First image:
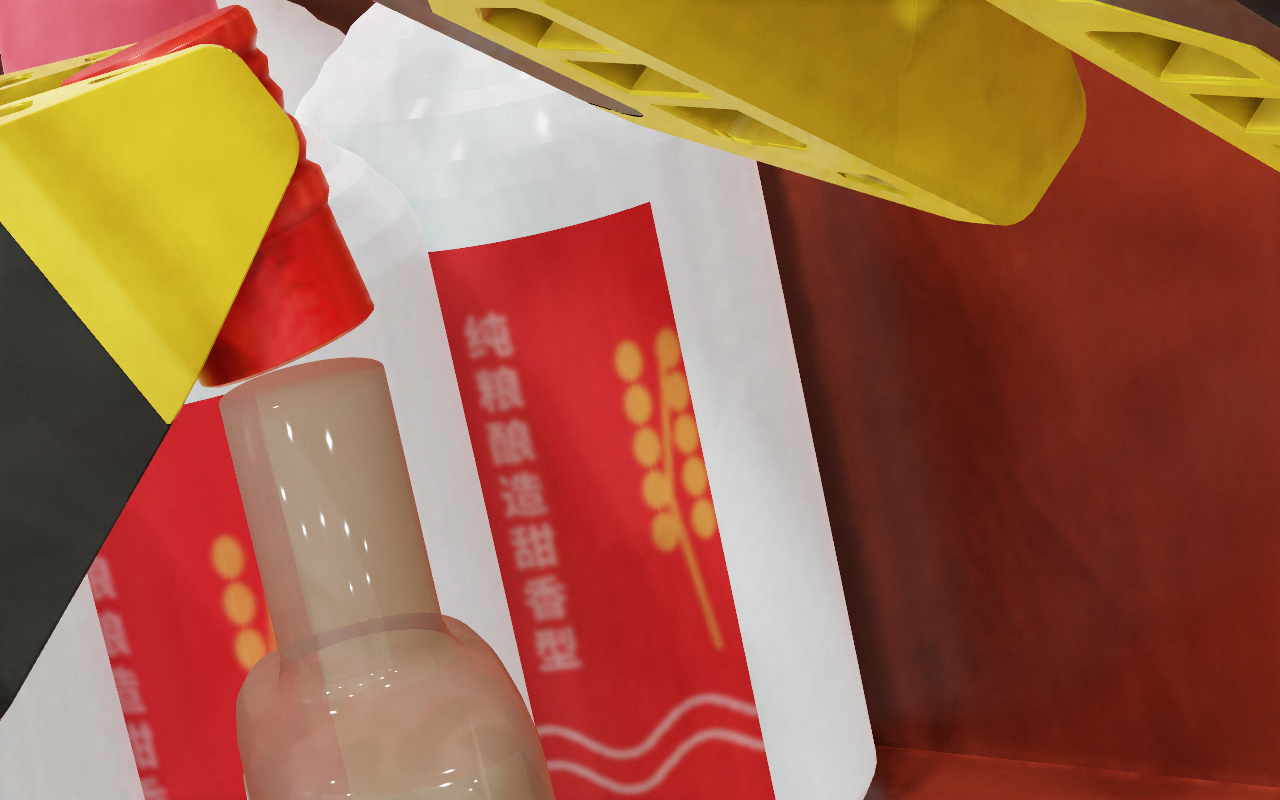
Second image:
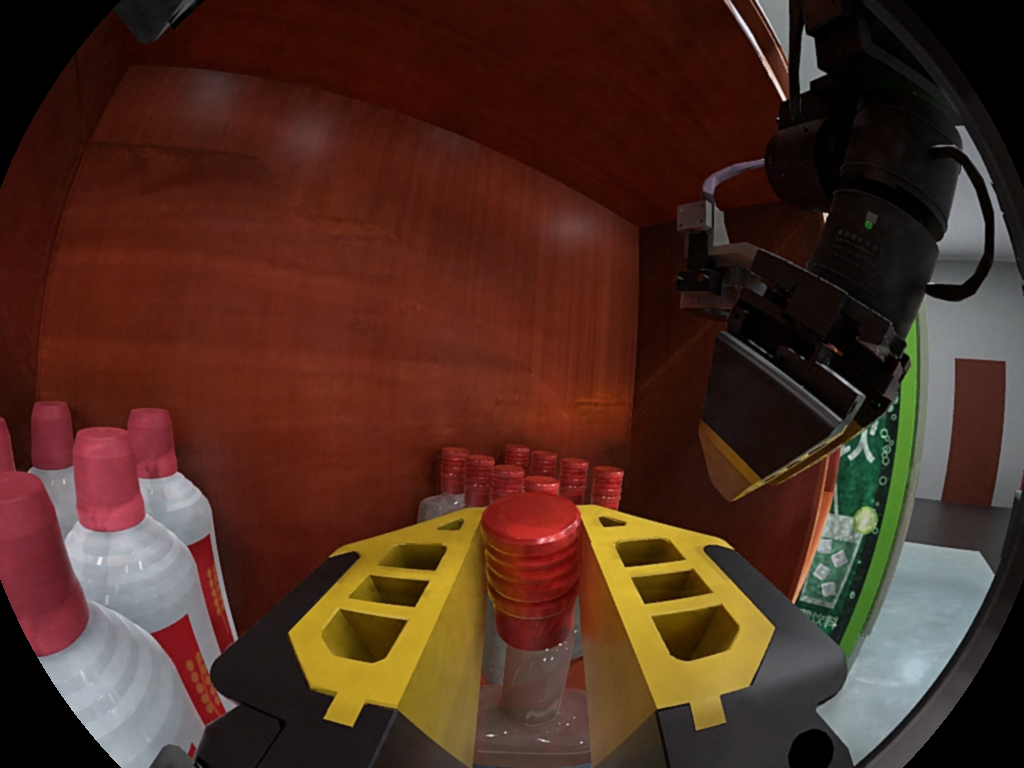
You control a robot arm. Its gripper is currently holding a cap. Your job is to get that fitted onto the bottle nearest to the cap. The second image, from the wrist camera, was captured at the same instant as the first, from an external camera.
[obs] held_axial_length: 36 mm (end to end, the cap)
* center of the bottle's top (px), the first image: [301, 385]
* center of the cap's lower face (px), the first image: [289, 349]
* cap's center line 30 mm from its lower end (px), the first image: [174, 98]
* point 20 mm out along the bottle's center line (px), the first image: [260, 210]
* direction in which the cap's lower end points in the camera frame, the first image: [0.40, 0.90, 0.18]
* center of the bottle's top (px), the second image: [541, 634]
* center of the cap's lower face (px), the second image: [534, 624]
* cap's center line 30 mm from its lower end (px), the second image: [531, 536]
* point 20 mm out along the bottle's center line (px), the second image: [550, 574]
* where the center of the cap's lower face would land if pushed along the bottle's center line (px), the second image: [533, 634]
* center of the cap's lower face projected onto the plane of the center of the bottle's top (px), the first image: [297, 381]

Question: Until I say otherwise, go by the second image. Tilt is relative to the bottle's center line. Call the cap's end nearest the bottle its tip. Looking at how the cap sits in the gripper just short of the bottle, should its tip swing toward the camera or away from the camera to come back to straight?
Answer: Its tip should swing 12° toward the camera.

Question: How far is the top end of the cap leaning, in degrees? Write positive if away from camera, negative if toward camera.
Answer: -12°

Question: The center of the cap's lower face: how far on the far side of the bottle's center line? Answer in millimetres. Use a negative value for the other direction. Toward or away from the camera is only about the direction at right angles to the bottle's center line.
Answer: -0.5

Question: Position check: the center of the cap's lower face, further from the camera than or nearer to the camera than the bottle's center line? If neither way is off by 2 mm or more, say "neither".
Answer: neither

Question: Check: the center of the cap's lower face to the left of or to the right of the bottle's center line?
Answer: left

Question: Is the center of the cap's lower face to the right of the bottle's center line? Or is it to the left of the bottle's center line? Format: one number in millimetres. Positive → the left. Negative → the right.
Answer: 2.2

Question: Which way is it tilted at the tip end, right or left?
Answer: right

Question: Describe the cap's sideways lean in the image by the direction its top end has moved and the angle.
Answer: Left, 6°
